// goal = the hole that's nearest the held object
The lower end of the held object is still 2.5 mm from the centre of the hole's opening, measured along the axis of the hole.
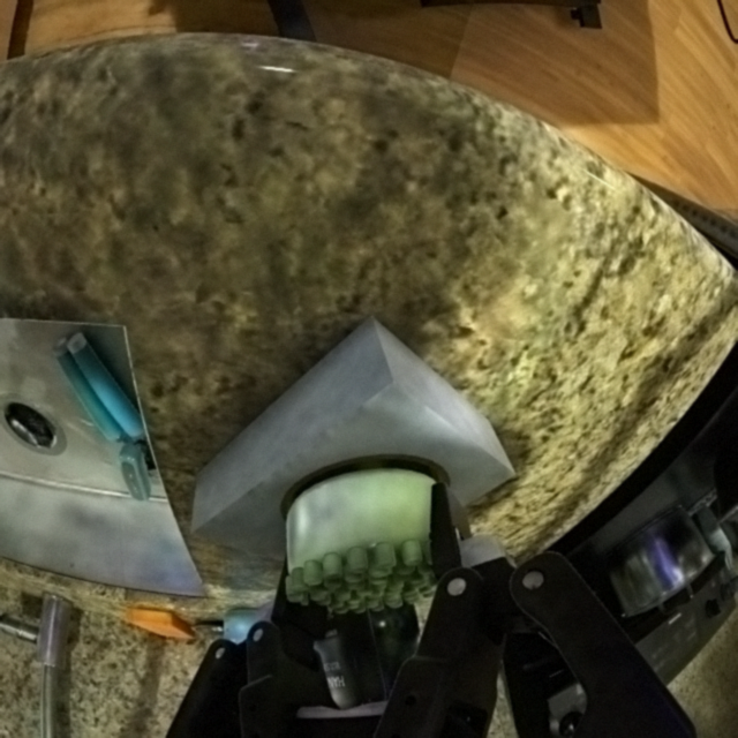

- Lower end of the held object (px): (366, 508)
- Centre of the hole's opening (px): (367, 505)
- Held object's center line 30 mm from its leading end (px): (379, 581)
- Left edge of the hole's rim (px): (290, 518)
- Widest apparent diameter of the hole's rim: 157 px
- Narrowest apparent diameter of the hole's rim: 74 px
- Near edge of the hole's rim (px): (358, 462)
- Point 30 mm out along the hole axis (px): (382, 576)
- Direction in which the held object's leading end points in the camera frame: [-0.15, -0.64, 0.76]
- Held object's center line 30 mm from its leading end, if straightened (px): (381, 580)
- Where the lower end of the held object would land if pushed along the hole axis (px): (365, 502)
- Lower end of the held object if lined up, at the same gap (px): (368, 511)
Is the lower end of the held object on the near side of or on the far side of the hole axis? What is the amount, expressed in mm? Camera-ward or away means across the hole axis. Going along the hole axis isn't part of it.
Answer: Near side, 2.5 mm
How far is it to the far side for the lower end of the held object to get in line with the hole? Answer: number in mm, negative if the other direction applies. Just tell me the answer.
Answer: +2.5
